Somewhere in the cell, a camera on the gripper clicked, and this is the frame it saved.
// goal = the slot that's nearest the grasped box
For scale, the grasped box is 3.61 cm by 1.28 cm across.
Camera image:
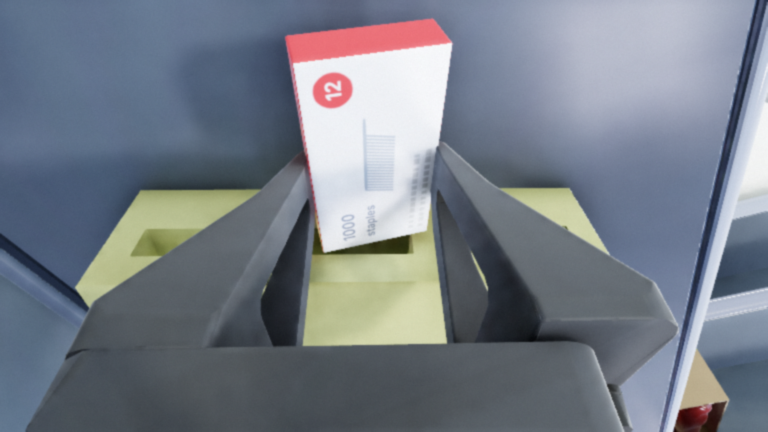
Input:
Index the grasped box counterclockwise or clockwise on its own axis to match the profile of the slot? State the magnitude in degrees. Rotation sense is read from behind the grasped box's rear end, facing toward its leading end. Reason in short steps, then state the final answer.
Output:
Across its leading end, its midline runs from [319, 238] to [421, 217]
Matched to the slot, that would run from [319, 228] to [423, 227]
So it's rolled about 14° counterclockwise
Final answer: clockwise, 14°
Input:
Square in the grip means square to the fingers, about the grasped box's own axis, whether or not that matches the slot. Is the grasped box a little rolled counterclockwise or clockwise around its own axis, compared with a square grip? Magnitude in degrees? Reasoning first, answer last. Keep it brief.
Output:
Across its leading end, its midline runs from [319, 238] to [421, 217]
Square in the fingers, that would run from [319, 228] to [423, 227]
So it's rolled about 14° counterclockwise
Final answer: counterclockwise, 14°
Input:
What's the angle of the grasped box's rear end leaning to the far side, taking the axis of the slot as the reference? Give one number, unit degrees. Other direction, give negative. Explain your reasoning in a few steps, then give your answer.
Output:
Leading end at [371, 228]
50 mm back along its center line: [369, 104]
If it were straight, that would be at [371, 90]
The difference has a component of 12.1 px to the near side
At about 1.65 px/mm, that's 12.1 / 1.65 = 7.3 mm
Its rear end leans asin(7.3 / 50) = 8° that way, so its leading end points to the far side
Final answer: -8
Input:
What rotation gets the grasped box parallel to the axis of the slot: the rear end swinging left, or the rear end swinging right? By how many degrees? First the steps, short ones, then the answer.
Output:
Leading end at [371, 228]
50 mm back along its center line: [369, 104]
If it were straight, that would be at [371, 90]
The difference has a component of 2.4 px left
At about 3.8 px/mm, that's 2.4 / 3.8 = 0.6 mm
Its rear end leans asin(0.6 / 50) = 1° that way, so its leading end points right
Final answer: right, 1°
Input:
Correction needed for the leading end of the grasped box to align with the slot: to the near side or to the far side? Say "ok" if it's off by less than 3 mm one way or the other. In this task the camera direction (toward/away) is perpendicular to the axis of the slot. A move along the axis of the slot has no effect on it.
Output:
ok
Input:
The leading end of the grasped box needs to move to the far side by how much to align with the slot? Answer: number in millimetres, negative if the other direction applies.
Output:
-2.3
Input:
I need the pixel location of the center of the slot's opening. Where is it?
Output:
[359, 240]
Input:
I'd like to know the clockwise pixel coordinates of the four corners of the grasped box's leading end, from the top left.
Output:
[316, 224], [415, 204], [427, 231], [323, 253]
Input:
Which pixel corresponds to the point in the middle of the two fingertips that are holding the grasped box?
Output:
[372, 162]
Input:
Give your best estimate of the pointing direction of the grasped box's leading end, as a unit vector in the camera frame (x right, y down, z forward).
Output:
[-0.01, 0.66, 0.75]
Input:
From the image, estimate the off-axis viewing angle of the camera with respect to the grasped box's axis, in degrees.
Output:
39°
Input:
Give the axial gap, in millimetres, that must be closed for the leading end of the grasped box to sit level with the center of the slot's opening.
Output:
3.6 mm
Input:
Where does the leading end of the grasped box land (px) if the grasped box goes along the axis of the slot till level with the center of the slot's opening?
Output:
[371, 235]
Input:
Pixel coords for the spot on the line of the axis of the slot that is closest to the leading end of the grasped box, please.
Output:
[359, 232]
